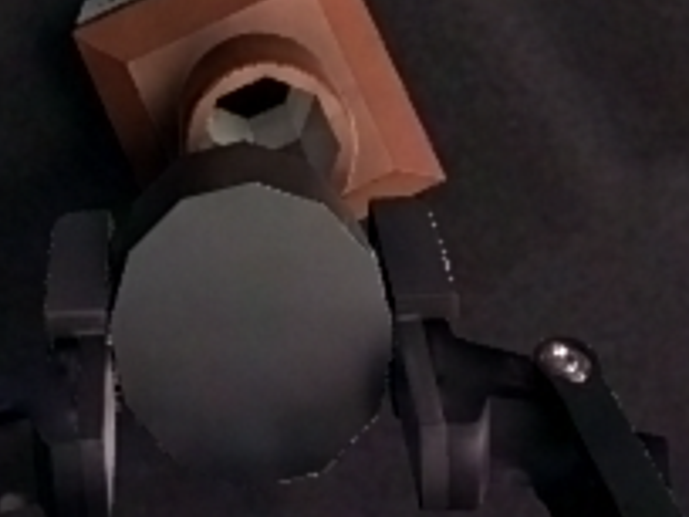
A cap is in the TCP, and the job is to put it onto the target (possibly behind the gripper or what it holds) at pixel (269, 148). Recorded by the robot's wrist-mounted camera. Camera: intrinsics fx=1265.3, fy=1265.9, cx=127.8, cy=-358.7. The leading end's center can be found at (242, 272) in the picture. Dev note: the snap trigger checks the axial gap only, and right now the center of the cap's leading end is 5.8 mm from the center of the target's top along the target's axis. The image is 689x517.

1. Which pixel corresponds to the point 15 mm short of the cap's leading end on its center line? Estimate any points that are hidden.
(248, 312)

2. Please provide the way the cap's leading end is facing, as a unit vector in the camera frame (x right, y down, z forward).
[0.04, 0.16, 0.99]

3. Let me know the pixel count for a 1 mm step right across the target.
6.9

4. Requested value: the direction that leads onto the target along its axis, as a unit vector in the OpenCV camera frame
[0.03, 0.11, 0.99]

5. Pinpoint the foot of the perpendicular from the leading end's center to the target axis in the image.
(272, 160)

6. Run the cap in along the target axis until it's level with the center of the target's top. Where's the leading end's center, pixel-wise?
(239, 256)

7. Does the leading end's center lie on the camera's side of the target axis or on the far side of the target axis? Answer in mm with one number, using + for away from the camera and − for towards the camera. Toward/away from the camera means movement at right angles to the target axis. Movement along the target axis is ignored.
+13.7

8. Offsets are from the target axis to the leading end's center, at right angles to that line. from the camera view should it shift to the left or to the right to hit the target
to the right

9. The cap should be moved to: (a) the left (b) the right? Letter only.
b

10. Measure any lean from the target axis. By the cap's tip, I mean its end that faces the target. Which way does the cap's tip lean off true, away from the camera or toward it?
Away

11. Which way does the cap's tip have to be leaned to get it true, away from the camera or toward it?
Toward

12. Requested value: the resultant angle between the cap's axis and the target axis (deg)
3
